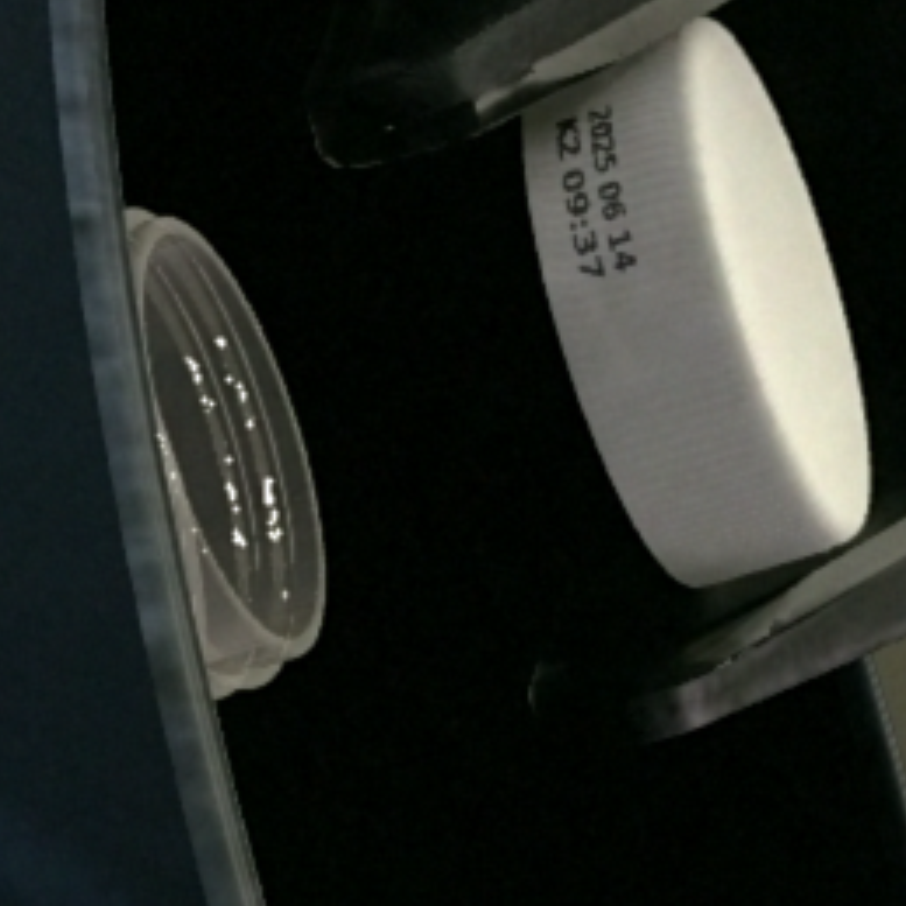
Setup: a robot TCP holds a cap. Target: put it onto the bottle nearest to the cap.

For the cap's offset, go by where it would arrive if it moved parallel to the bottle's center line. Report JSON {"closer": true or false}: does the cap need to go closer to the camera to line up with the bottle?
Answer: {"closer": false}
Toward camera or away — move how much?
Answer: 4.9 mm away from the camera.
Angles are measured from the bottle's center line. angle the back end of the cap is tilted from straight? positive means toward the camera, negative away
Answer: +2°
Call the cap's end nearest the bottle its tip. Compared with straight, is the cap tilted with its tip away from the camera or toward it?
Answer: It's tilted with its tip away from the camera.
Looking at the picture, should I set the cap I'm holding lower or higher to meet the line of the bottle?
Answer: higher
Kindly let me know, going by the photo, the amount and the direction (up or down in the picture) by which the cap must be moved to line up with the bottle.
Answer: Up, 0.7 mm
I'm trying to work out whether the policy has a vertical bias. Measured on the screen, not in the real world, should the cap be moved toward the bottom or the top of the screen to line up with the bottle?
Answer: Top
